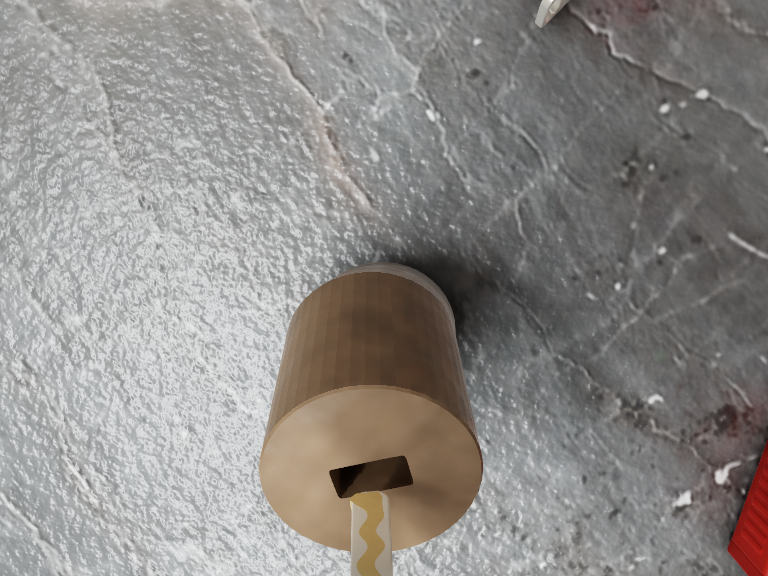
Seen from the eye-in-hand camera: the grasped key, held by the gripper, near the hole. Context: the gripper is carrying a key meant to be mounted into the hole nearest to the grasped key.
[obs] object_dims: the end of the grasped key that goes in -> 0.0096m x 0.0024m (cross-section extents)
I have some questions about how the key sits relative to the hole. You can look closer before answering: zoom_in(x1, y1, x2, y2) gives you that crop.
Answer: zoom_in(300, 426, 450, 576)
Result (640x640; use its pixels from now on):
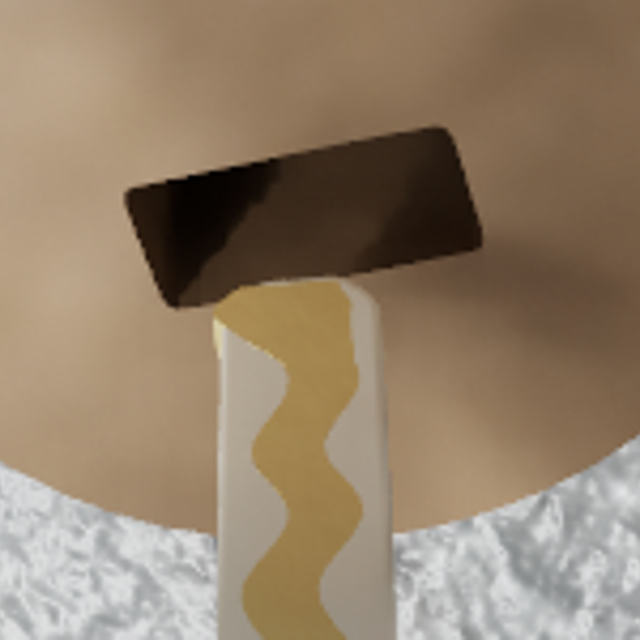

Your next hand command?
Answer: Turn the key 10° counterclockwise, as seen from its back end. Then slide it straight in.

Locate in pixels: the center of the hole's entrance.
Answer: x=304, y=219

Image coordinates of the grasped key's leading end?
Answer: x=296, y=294

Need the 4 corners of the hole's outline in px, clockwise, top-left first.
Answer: x=118, y=188, x=448, y=121, x=488, y=249, x=167, y=313

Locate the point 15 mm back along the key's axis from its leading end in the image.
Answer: x=300, y=583

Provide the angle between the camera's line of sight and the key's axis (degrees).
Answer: 46°

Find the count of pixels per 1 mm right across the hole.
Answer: 22.0

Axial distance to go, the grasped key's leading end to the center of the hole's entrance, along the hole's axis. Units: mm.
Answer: 4.5 mm

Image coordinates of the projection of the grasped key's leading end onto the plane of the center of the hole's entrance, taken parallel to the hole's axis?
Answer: x=296, y=219
